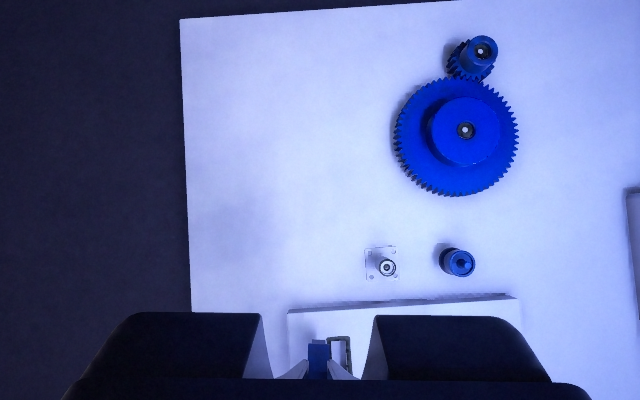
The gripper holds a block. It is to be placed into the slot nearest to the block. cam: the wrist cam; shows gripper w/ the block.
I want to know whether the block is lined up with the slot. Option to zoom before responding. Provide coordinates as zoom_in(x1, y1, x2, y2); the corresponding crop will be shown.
zoom_in(270, 300, 370, 400)
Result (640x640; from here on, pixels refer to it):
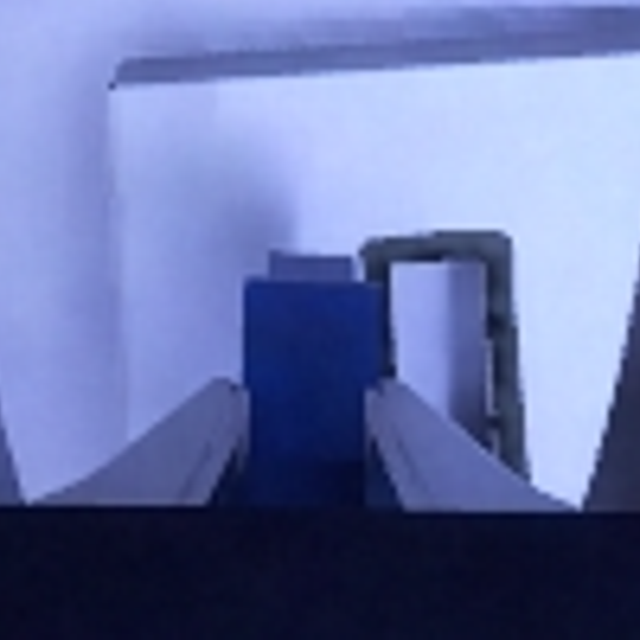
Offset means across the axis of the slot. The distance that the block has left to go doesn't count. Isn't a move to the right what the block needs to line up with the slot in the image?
Yes
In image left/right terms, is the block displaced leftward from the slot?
Yes
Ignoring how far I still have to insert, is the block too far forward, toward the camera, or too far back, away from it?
It's too far forward.
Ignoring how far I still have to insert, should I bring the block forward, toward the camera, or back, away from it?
I should bring it back.
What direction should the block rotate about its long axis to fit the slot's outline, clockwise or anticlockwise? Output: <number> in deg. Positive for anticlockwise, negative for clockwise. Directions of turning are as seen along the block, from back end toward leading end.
+6
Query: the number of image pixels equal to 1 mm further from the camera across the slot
13.3
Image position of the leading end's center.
(307, 381)
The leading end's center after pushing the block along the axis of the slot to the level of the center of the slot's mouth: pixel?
(309, 322)
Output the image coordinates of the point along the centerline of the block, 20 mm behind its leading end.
(306, 499)
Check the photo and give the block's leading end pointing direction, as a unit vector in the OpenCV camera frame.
[0.00, 0.06, 1.00]
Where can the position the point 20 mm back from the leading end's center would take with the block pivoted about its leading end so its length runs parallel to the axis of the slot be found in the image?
(302, 499)
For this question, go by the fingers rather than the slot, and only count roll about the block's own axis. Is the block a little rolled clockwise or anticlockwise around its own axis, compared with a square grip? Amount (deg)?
Clockwise, 1°
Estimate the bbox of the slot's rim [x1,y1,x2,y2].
[388, 257, 501, 518]
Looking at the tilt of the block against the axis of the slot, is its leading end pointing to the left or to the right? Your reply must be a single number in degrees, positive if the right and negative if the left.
-1
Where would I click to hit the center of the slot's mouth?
(445, 387)
